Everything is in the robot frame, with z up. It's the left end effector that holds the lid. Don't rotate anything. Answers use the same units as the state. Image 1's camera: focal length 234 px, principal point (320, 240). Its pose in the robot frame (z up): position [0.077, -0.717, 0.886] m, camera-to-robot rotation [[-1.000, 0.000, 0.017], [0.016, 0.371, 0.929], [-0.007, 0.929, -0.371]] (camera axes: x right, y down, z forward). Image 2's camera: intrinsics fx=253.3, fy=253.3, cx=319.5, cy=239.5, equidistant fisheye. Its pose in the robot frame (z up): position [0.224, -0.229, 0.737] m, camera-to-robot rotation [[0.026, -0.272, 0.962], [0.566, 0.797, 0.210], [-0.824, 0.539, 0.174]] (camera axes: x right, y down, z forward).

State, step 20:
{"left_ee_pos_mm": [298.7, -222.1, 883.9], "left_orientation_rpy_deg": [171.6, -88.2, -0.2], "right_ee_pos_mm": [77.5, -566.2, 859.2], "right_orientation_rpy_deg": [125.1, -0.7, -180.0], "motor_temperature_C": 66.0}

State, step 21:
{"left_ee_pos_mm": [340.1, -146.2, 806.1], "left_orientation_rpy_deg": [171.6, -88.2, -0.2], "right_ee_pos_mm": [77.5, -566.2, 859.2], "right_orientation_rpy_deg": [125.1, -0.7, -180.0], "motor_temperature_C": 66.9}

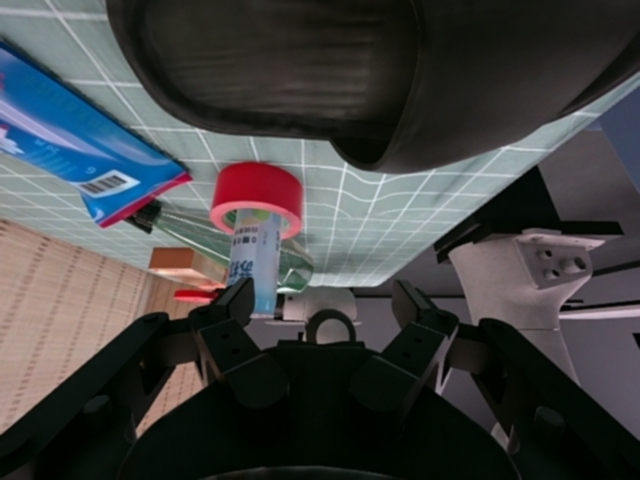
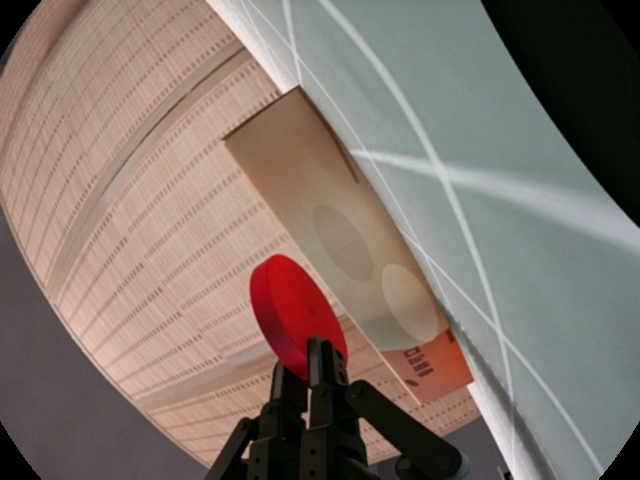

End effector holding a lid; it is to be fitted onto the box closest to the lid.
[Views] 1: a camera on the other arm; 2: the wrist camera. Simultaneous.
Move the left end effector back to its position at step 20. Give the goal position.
[298.7, -222.1, 883.9]
